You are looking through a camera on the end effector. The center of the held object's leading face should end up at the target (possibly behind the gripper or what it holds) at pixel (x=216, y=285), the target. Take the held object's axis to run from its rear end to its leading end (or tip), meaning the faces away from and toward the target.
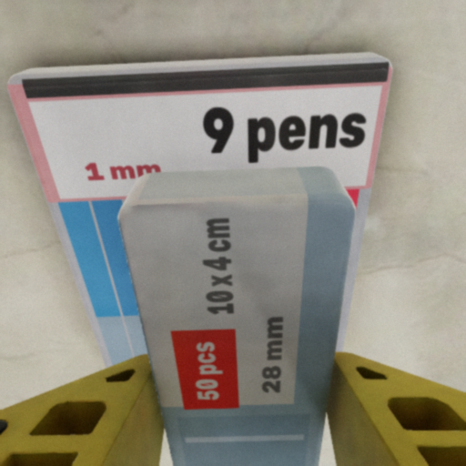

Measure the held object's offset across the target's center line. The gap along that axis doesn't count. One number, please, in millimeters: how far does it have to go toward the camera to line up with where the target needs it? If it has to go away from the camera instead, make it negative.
-9 mm
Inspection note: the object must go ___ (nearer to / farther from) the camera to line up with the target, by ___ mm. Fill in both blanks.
Farther from, 9 mm
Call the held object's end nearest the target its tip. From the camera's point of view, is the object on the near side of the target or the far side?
The near side.
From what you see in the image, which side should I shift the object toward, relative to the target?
The left
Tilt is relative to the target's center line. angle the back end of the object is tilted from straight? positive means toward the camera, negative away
+2°
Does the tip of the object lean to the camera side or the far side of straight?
It leans to the far side, by 2°.
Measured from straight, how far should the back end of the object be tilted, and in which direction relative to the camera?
2°, away from the camera
